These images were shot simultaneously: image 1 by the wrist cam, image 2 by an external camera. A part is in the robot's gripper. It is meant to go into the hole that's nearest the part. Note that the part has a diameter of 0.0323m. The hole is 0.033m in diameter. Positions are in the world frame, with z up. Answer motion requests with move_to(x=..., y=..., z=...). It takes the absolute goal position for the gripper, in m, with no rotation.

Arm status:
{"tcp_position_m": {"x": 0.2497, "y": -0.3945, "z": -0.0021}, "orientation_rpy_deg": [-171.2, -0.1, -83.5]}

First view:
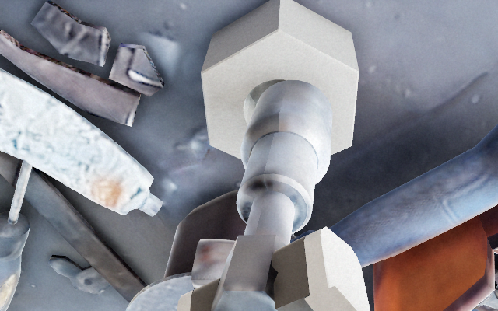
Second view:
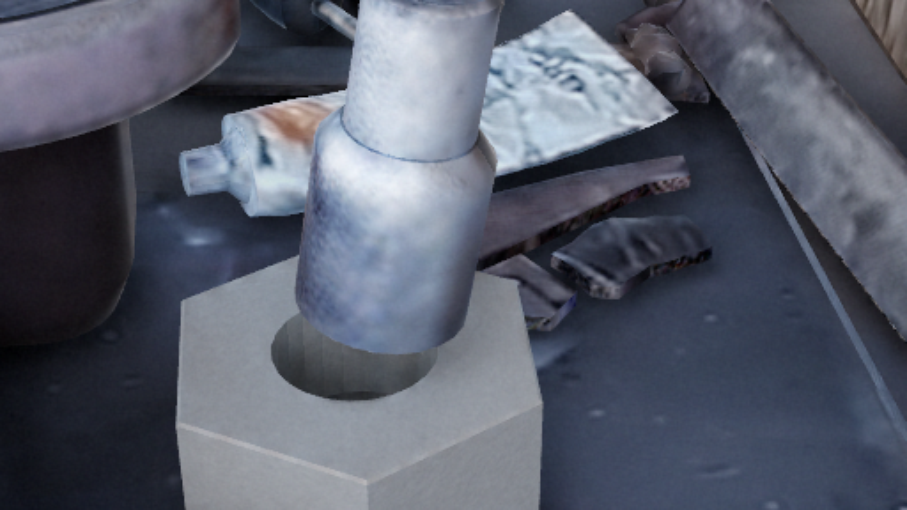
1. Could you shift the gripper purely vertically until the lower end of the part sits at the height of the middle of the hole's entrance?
move_to(x=0.2497, y=-0.3945, z=-0.0199)

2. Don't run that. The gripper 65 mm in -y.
move_to(x=0.2497, y=-0.4595, z=-0.0021)
